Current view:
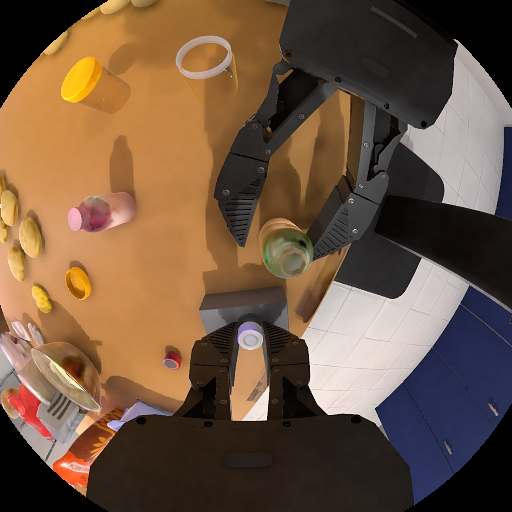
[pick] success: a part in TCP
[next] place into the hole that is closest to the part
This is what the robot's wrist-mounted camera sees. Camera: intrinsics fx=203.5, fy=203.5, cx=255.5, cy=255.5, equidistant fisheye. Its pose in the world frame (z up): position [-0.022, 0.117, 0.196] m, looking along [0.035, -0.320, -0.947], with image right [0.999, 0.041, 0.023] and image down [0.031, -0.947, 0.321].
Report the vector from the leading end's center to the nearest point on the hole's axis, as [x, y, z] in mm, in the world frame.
[-0.6, 5.9, 0.0]

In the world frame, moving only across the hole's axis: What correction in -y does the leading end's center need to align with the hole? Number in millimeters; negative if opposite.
-5.9

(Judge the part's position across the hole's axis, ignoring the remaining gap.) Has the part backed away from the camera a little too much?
Yes

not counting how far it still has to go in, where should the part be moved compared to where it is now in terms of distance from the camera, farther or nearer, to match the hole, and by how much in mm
nearer, 5.9 mm

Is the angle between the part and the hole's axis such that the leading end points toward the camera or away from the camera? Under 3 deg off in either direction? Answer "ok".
away

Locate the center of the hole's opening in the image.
[249, 323]

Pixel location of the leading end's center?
[250, 331]

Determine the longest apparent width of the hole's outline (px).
25 px

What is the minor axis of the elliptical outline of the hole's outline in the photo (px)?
19 px

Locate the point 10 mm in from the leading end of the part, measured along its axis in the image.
[250, 337]

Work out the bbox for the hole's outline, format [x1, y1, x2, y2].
[237, 313, 262, 332]

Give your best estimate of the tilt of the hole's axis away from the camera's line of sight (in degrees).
38 deg

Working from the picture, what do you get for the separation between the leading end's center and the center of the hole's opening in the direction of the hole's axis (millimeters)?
5.0 mm

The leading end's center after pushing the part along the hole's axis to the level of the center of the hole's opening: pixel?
[250, 328]

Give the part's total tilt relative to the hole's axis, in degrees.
8 deg
